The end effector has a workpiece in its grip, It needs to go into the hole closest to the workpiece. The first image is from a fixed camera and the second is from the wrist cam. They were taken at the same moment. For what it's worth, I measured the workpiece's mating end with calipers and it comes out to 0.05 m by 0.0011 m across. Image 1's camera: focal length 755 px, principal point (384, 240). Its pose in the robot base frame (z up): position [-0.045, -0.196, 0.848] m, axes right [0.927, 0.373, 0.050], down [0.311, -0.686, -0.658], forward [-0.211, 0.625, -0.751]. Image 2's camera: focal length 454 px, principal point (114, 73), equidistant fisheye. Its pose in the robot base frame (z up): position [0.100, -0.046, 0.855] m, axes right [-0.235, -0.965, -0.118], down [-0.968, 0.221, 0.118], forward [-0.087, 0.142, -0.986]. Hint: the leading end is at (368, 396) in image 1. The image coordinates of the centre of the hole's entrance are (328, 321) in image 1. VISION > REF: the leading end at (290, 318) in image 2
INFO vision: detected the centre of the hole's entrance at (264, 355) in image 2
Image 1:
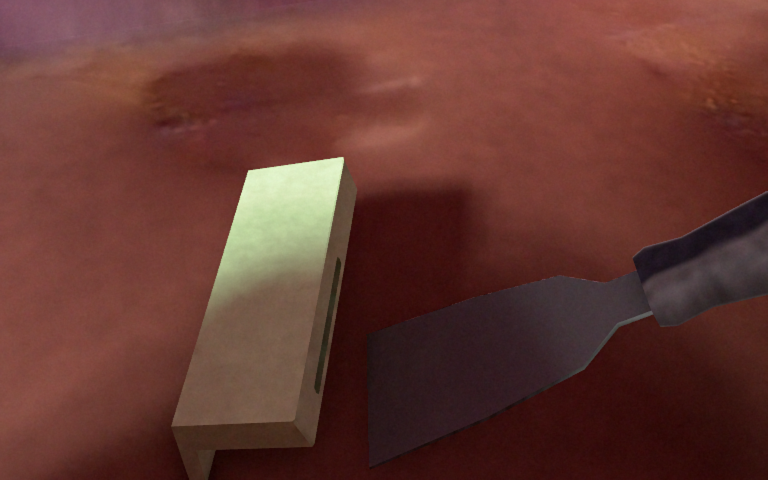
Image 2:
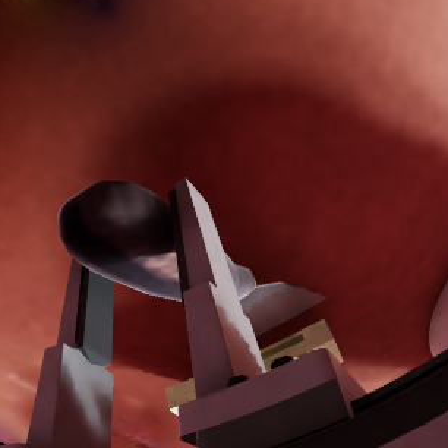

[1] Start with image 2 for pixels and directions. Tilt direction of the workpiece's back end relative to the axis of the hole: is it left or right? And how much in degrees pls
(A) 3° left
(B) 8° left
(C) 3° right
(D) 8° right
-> B
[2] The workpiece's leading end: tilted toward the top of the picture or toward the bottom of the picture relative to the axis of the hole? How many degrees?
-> 17° up
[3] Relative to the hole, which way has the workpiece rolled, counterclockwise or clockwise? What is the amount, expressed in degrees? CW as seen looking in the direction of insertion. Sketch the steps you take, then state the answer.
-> Across its leading end, its midline runs from (254, 336) to (325, 297)
Matched to the hole, that would run from (255, 337) to (325, 296)
So it's rolled about 1° clockwise
=> 1° clockwise
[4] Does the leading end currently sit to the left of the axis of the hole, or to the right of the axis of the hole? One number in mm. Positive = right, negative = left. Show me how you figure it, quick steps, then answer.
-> Leading end at (290, 318), hole at (264, 355)
Gap along the axis ≈ 14.1 mm
Pushed straight in, it lands at (295, 327)
Its miss has a component of 37.8 px right
Scale that way ≈ 1.62 px/mm
Offset = 37.8 / 1.62 = 23.3 mm
=> 23.3
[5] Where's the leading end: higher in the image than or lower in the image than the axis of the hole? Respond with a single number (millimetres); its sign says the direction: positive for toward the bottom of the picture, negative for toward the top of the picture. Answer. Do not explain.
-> -10.9
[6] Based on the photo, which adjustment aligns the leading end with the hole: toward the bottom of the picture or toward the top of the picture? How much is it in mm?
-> 10.9 mm down
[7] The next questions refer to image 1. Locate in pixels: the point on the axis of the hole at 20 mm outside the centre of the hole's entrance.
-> (385, 316)
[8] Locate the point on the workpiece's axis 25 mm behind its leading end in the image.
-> (436, 370)
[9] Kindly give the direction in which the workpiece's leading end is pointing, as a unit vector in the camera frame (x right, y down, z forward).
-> [-0.85, 0.39, 0.36]
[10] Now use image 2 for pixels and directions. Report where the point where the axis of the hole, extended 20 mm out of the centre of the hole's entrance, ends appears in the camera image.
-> (255, 343)
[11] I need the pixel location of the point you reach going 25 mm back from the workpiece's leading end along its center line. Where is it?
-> (277, 312)
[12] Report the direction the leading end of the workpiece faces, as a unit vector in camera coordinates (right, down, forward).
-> [0.59, 0.57, 0.58]
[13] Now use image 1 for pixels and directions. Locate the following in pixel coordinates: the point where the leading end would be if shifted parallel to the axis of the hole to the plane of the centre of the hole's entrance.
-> (326, 399)
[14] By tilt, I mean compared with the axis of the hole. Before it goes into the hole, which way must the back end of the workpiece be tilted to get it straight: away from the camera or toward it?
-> The back end must be tilted 9° away from the camera.
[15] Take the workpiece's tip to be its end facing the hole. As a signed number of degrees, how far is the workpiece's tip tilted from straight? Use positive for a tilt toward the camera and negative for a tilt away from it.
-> -9°
